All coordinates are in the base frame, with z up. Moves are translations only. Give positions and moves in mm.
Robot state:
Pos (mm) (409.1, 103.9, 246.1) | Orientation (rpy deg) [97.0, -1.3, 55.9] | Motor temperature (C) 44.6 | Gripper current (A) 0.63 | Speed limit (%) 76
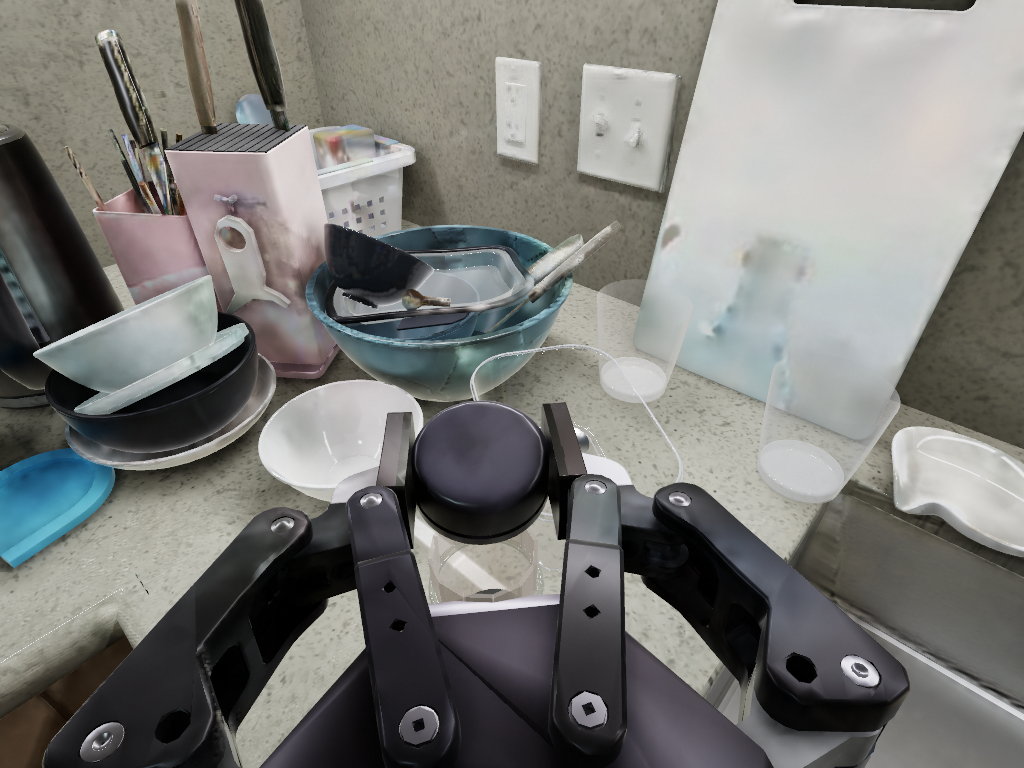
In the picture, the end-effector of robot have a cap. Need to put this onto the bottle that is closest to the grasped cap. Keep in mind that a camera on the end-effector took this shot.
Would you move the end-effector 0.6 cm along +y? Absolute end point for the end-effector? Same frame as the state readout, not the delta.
(409.1, 109.9, 246.1)
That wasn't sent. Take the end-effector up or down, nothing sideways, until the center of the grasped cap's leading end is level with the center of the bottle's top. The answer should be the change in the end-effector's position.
(0.0, 0.0, -24.0)
